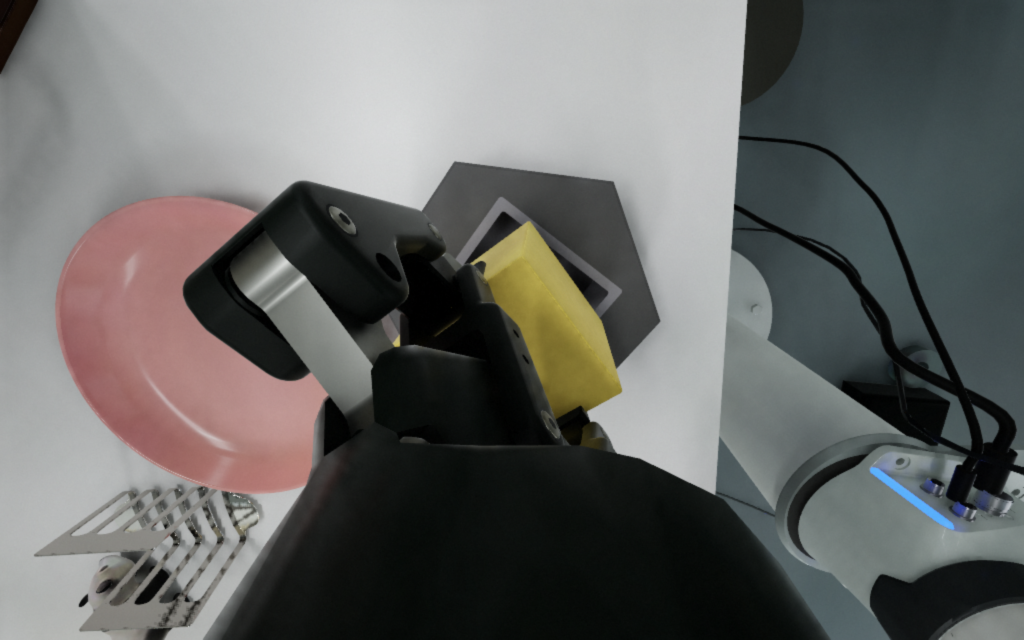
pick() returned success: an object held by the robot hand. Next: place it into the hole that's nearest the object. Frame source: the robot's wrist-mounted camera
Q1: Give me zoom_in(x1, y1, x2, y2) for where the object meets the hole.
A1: zoom_in(360, 110, 670, 420)
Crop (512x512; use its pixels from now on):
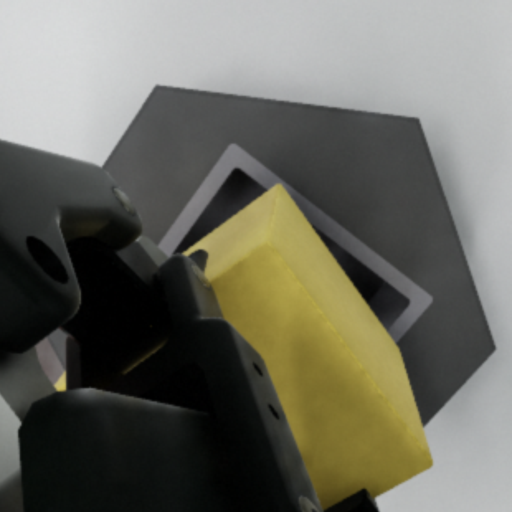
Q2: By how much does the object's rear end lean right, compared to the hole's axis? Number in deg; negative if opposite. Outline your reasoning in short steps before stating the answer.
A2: Leading end at (257, 326)
10 mm back along its center line: (255, 339)
If it were straight, that would be at (257, 336)
The difference has a component of 1.3 px left
At about 3.61 px/mm, that's 1.3 / 3.61 = 0.4 mm
Its rear end leans asin(0.4 / 10) = 2° that way, so its leading end points right
Answer: -2
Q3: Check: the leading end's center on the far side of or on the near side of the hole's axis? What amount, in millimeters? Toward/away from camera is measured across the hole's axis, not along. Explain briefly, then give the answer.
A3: Leading end at (257, 326), hole at (259, 320)
Gap along the axis ≈ 7.8 mm
Pushed straight in, it lands at (258, 318)
Its miss has a component of 1.9 px to the near side
Scale that way ≈ 3.18 px/mm
Offset = 1.9 / 3.18 = 0.6 mm
Answer: 0.6 mm to the near side
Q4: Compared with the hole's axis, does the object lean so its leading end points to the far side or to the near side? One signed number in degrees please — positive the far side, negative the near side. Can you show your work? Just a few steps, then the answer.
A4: Leading end at (257, 326)
10 mm back along its center line: (255, 339)
If it were straight, that would be at (257, 336)
The difference has a component of 2.7 px to the far side
At about 3.43 px/mm, that's 2.7 / 3.43 = 0.8 mm
Its rear end leans asin(0.8 / 10) = 5° that way, so its leading end points to the near side
Answer: -5
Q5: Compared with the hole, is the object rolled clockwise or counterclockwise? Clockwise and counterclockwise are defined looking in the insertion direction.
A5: Clockwise
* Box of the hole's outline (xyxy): [111, 165, 412, 455]
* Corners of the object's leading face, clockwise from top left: (115, 301), (279, 181), (400, 350), (239, 448)
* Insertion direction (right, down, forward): [0.03, -0.32, 0.95]
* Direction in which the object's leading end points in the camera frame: [0.07, -0.39, 0.92]
